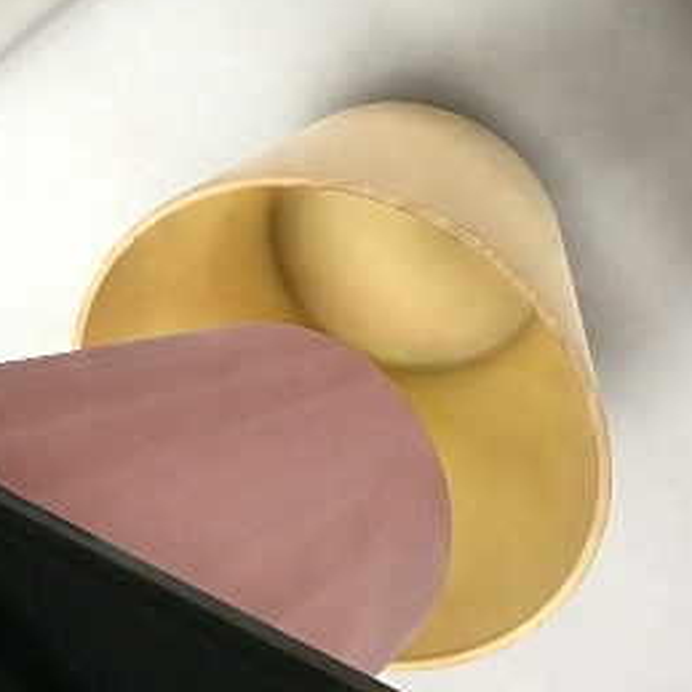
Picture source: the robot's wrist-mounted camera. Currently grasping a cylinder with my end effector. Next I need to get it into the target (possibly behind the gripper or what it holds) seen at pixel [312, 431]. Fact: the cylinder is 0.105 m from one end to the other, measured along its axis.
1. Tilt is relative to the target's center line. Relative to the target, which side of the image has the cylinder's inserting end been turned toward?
Right
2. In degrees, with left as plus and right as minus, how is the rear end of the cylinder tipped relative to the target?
+14°
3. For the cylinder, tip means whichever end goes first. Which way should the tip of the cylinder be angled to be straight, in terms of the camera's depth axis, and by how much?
Toward the camera, 16°
